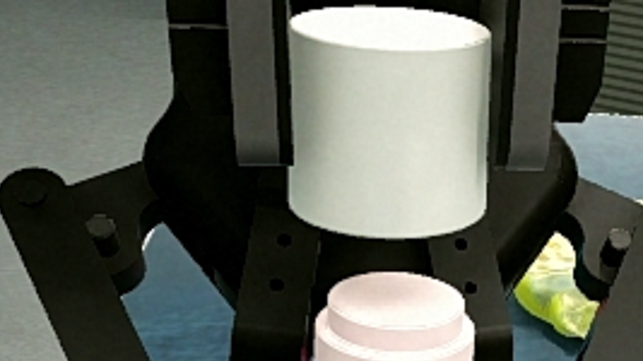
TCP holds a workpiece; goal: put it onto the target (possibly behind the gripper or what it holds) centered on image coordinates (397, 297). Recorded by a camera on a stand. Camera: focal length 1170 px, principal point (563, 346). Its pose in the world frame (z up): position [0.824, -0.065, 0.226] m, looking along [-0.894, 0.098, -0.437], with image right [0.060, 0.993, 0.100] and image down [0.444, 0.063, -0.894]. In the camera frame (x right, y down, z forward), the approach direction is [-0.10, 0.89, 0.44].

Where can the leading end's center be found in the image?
(388, 204)

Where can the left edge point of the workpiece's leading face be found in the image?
(288, 200)

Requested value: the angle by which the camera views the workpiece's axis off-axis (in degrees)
70°

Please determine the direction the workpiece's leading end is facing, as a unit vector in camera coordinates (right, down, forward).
[-0.08, 0.90, 0.44]

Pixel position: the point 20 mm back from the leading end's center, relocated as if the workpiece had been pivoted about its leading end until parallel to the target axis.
(393, 56)

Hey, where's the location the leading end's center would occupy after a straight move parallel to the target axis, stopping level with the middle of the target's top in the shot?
(385, 293)

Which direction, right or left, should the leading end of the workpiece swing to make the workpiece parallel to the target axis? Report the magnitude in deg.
left, 1°

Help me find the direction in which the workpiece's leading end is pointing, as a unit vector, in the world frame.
[0.00, 0.02, -1.00]

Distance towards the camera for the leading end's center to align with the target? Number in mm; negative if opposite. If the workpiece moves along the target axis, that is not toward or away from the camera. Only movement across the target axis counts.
1.2

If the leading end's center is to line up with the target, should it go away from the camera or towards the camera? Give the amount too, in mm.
towards, 1.2 mm

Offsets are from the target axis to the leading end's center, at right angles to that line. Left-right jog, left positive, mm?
-1.7 mm

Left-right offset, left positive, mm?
1.7 mm

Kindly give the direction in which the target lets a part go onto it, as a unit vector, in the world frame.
[0.00, 0.00, -1.00]

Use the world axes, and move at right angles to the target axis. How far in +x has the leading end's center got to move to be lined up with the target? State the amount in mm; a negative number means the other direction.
1.1

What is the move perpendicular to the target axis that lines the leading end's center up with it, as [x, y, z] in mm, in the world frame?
[1.1, 1.7, 0.0]
